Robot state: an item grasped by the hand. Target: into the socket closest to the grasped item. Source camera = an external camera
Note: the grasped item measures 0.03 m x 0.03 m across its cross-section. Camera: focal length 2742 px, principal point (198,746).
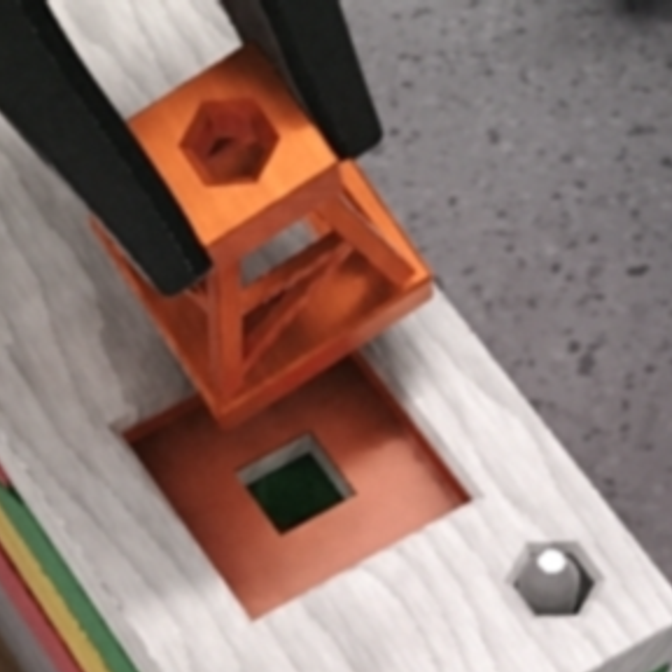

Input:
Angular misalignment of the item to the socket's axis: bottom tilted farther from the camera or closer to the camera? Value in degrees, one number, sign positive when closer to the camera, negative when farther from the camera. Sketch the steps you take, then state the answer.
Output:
If it were straight, the item would be seen about 35° from end-on
It's seen about 19° from end-on
Its top leans 35 - 19 = 16° closer to the camera, so its bottom points farther from the camera
Answer: -16

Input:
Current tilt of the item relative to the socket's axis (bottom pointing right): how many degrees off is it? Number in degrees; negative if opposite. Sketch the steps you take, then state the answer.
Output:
Bottom at (264,267)
30 mm back along its center line: (239,179)
If it were straight, that would be at (259,108)
The difference has a component of 21.3 px left
At about 9.06 px/mm, that's 21.3 / 9.06 = 2.4 mm
Its top leans asin(2.4 / 30) = 5° that way, so its bottom points right
Answer: 5

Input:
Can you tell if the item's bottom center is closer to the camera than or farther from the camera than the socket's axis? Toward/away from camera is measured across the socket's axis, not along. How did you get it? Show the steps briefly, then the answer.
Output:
Bottom at (264,267), socket at (294,460)
Gap along the axis ≈ 7.4 mm
Pushed straight in, it lands at (265,302)
Its miss has a component of 159.1 px farther from the camera
Scale that way ≈ 6.97 px/mm
Offset = 159.1 / 6.97 = 22.8 mm
Answer: farther

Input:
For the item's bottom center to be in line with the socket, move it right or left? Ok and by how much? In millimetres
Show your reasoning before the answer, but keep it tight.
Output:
Bottom at (264,267), socket at (294,460)
Gap along the axis ≈ 7.4 mm
Pushed straight in, it lands at (265,302)
Its miss has a component of 25.2 px left
Scale that way ≈ 8.24 px/mm
Offset = 25.2 / 8.24 = 3.1 mm
Answer: right, 3.1 mm
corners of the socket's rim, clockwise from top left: (112,425), (337,306), (480,496), (250,623)
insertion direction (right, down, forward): [0.04, 0.43, 0.90]
